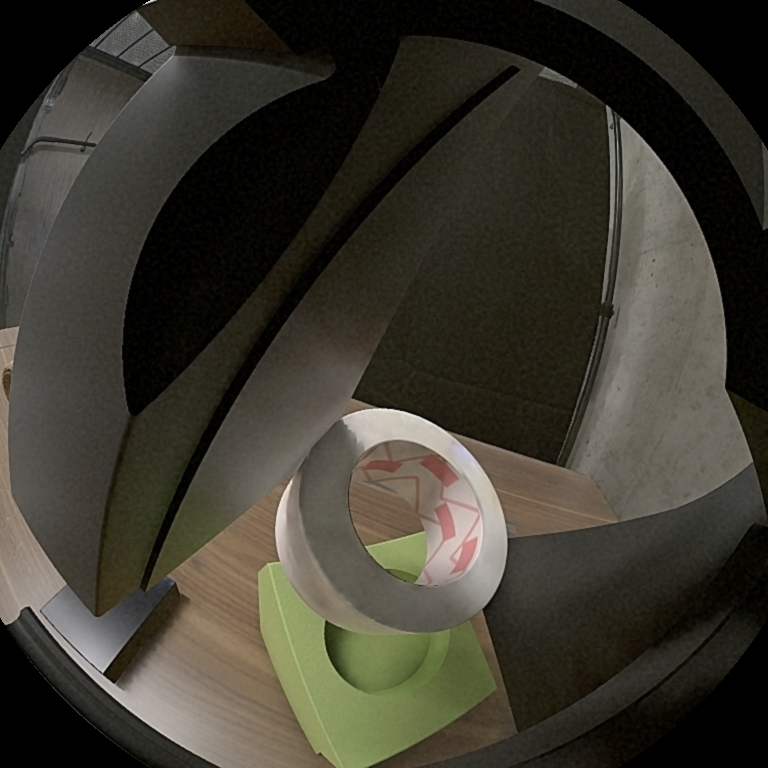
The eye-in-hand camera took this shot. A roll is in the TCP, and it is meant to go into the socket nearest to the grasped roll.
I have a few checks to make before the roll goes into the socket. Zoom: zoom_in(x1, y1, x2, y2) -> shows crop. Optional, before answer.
zoom_in(110, 300, 520, 710)
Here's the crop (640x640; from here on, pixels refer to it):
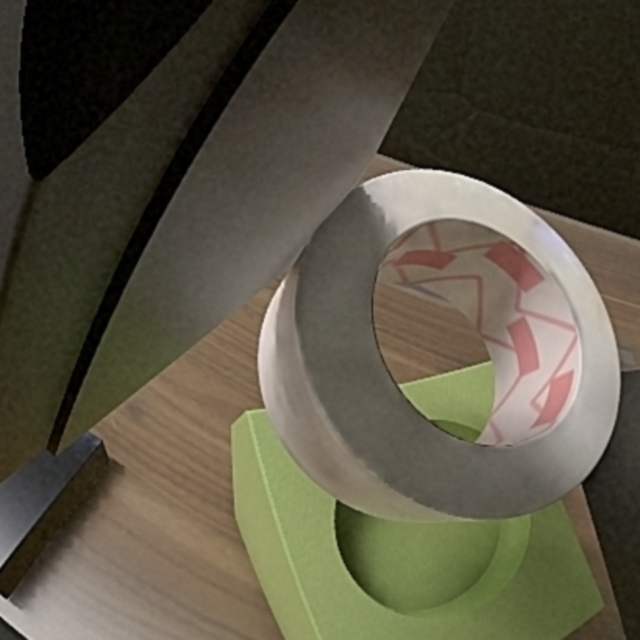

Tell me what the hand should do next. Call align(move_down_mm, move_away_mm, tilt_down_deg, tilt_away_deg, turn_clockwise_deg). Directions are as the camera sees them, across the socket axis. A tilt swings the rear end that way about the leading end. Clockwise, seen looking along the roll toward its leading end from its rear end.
align(40.2, 24.6, 0, -1, 0)

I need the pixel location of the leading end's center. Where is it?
(413, 369)

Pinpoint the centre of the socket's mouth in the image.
(442, 518)

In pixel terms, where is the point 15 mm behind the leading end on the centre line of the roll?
(450, 348)

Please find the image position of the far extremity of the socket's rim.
(526, 490)

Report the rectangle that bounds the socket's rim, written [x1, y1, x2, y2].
[334, 419, 530, 619]

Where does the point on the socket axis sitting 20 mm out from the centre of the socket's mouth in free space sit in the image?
(479, 517)

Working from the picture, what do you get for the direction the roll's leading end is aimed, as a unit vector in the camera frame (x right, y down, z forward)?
[-0.48, 0.64, 0.60]

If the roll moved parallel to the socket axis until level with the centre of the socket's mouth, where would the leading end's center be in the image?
(339, 409)
